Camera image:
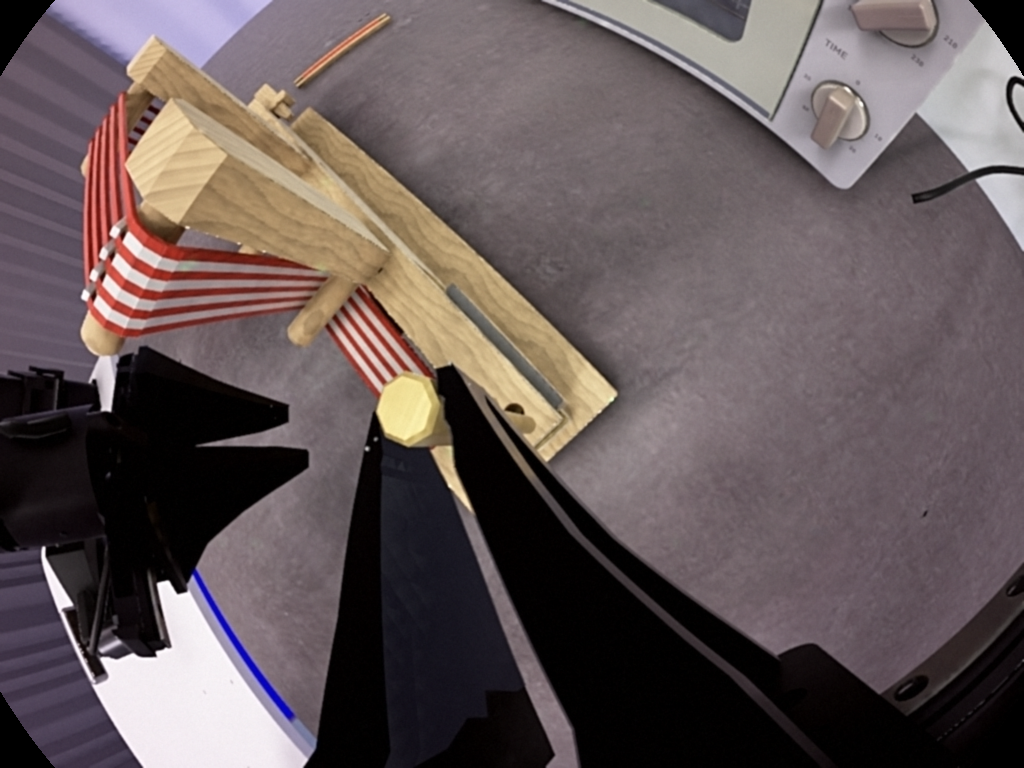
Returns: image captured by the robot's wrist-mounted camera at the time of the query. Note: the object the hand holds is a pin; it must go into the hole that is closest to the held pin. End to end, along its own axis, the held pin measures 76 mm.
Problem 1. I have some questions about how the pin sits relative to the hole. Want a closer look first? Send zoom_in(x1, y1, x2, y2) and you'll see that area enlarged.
zoom_in(480, 370, 580, 470)
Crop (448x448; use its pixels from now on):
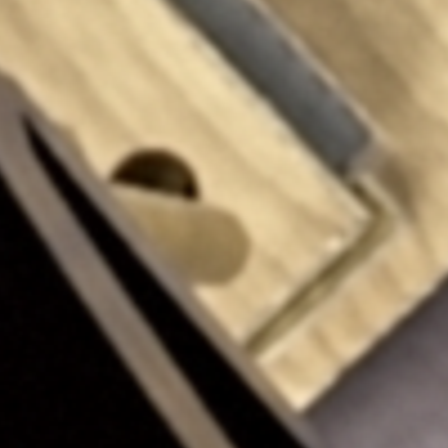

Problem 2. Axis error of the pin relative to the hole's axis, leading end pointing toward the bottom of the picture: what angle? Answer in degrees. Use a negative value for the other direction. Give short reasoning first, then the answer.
Leading end at x=215, y=247
10 mm back along its center line: x=177, y=242
If it were straight, that would be at x=189, y=248
The difference has a component of 5.8 px toward the top of the picture
At about 14.51 px/mm, that's 5.8 / 14.51 = 0.4 mm
Its tail end leans asin(0.4 / 10) = 2° that way, so its leading end points toward the bottom of the picture
Answer: +2

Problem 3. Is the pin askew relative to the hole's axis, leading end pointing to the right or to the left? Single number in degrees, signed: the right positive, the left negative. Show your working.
Leading end at x=215, y=247
10 mm back along its center line: x=177, y=242
If it were straight, that would be at x=189, y=248
The difference has a component of 12.2 px to the left
At about 14.25 px/mm, that's 12.2 / 14.25 = 0.9 mm
Its tail end leans asin(0.9 / 10) = 5° that way, so its leading end points to the right
Answer: +5

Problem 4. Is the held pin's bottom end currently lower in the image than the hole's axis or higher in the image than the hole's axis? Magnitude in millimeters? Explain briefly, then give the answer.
Leading end at x=215, y=247, hole at x=152, y=195
Gap along the axis ≈ 10.8 mm
Pushed straight in, it lands at x=239, y=247
Its miss has a component of 52.1 px toward the bottom of the picture
Scale that way ≈ 12.45 px/mm
Offset = 52.1 / 12.45 = 4.2 mm
Answer: lower, 4.2 mm

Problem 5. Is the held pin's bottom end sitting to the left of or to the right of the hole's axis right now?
right

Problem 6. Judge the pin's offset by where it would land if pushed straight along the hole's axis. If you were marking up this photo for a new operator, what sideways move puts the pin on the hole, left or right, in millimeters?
Left, 7.1 mm
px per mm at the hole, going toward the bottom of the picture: 12.4
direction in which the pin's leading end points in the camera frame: [0.30, 0.13, 0.95]
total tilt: 5°
